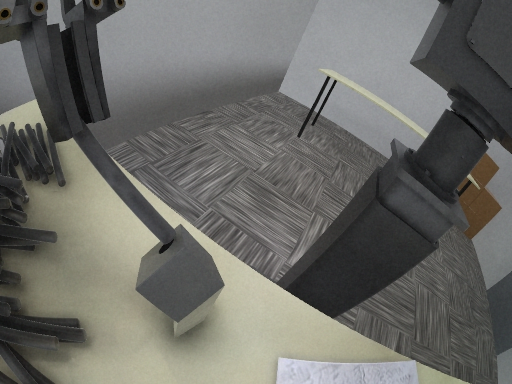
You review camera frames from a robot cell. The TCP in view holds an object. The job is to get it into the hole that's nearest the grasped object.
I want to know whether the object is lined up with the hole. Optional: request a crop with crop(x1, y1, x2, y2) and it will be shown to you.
crop(110, 170, 210, 270)
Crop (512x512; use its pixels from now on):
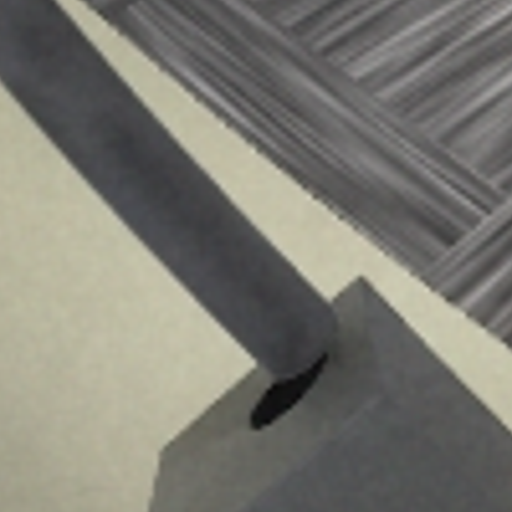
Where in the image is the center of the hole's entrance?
(287, 389)
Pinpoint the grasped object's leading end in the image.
(313, 352)
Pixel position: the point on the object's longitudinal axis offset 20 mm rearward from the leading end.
(194, 229)
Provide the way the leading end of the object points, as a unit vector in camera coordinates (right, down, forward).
[0.60, 0.74, 0.30]
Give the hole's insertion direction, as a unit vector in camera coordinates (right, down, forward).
[0.56, 0.75, 0.35]
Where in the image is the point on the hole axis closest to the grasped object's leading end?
(278, 379)
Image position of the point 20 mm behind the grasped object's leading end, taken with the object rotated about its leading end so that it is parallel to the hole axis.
(197, 228)
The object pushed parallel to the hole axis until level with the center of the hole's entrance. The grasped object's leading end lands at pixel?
(322, 362)
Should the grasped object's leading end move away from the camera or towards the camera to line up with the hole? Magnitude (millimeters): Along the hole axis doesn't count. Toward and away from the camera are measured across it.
Can't tell exactly from this view: probably between 4 mm towards and 5 mm away. A closer look or another angle would help.
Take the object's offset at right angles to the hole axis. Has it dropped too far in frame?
No
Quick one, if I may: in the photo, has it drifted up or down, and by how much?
Up, 5 mm
